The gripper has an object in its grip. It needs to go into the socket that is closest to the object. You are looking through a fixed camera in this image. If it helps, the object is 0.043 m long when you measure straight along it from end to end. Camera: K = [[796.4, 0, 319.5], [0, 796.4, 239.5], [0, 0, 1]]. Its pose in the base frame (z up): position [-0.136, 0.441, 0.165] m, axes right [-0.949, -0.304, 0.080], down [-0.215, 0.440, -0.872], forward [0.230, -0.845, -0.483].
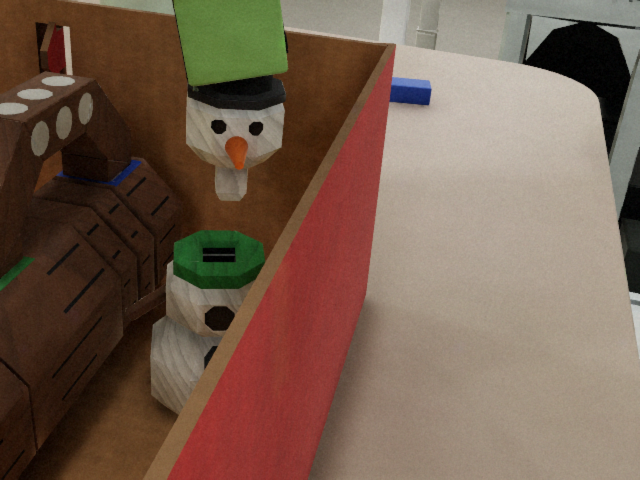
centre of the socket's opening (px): (219, 251)
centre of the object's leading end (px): (229, 196)
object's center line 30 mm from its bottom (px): (236, 89)
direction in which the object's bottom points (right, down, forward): [-0.11, 0.87, 0.48]
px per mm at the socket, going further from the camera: 1.8

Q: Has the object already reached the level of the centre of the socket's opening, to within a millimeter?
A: no
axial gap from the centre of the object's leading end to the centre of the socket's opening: 16.8 mm
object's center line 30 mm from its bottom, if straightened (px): (232, 89)
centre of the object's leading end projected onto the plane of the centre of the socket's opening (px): (228, 251)

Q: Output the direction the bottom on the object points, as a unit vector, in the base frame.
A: [0.03, 0.01, -1.00]

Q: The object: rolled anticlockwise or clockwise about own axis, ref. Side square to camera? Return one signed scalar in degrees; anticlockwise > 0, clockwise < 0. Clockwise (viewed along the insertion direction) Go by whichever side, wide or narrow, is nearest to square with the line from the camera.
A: +4.5

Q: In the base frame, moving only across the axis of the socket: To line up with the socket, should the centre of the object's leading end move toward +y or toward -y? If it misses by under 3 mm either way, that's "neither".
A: neither

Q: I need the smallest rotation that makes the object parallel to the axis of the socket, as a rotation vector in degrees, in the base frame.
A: [-1, 1, 0]

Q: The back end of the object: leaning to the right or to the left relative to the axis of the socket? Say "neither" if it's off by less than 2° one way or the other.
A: neither

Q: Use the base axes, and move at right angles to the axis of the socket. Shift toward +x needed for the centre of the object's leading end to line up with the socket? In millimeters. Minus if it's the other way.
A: +2.1

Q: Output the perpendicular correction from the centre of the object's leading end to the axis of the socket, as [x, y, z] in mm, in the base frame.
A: [2.1, 1.4, 0.0]

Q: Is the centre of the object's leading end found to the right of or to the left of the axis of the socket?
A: right

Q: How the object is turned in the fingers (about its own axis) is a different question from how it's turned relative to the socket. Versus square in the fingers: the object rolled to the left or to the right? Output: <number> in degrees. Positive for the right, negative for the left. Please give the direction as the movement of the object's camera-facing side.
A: -0.8
